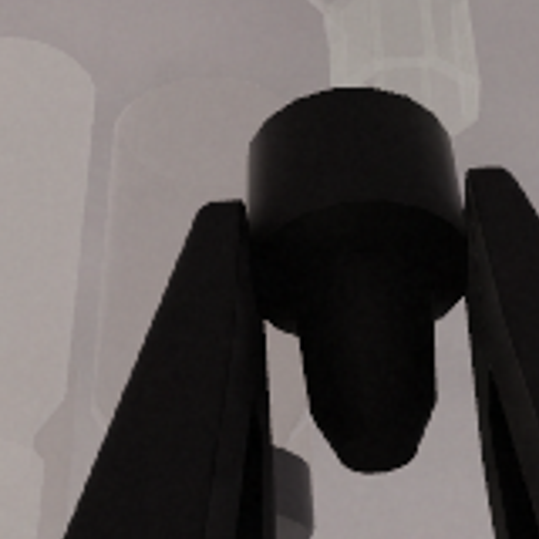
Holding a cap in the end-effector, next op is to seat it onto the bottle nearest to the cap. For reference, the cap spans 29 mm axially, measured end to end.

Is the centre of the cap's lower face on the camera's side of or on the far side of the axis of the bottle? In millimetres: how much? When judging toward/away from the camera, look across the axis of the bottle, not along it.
Far side, 2.0 mm
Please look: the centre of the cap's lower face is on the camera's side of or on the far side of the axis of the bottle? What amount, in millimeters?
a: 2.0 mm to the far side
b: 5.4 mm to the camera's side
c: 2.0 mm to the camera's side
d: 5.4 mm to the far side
a
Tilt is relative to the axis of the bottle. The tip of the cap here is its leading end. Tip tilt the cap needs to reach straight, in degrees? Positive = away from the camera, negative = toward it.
-9°
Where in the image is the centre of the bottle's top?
(406, 107)
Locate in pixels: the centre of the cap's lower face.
(350, 163)
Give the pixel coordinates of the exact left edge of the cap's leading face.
(246, 174)
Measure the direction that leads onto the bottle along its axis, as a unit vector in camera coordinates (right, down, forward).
[-0.13, -0.80, 0.58]
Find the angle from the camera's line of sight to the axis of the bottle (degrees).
51°
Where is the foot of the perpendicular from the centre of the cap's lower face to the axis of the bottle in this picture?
(410, 144)
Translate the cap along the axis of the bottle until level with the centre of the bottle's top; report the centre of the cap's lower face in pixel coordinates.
(348, 126)
